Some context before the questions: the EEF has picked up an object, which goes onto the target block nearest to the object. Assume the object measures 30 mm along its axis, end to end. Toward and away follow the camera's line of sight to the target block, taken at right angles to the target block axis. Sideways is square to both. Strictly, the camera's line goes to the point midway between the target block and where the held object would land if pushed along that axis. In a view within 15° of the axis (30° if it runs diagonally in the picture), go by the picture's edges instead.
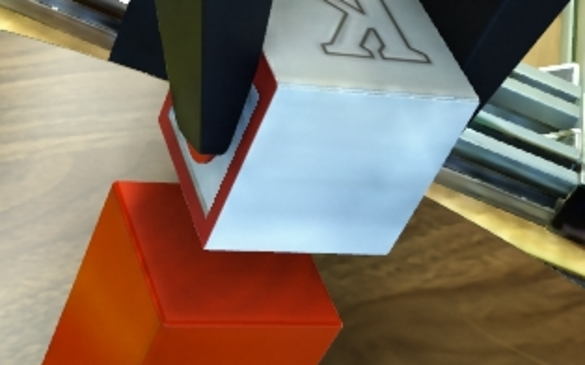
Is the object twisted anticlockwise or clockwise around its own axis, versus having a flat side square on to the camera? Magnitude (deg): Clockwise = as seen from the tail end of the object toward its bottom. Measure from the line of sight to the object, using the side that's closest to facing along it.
anticlockwise, 34°

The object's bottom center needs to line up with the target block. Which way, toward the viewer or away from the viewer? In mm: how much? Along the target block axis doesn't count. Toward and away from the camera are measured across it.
toward, 11.1 mm

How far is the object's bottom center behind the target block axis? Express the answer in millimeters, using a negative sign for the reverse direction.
11.1

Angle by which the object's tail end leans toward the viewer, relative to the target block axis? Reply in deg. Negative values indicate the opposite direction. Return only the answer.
0

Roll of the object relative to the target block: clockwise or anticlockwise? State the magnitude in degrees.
clockwise, 1°

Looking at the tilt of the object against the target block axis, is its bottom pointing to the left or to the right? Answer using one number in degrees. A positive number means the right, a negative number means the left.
1

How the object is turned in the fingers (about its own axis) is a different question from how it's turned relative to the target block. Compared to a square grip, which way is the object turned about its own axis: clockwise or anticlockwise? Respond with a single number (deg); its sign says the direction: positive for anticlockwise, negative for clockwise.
-1
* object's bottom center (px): [269, 187]
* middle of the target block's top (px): [227, 249]
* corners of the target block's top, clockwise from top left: [113, 176], [284, 182], [347, 326], [162, 326]
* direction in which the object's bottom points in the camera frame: [-0.23, 0.65, 0.73]
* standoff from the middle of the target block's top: 5.3 mm
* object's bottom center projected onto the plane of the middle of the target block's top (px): [256, 211]
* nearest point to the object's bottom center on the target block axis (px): [240, 225]
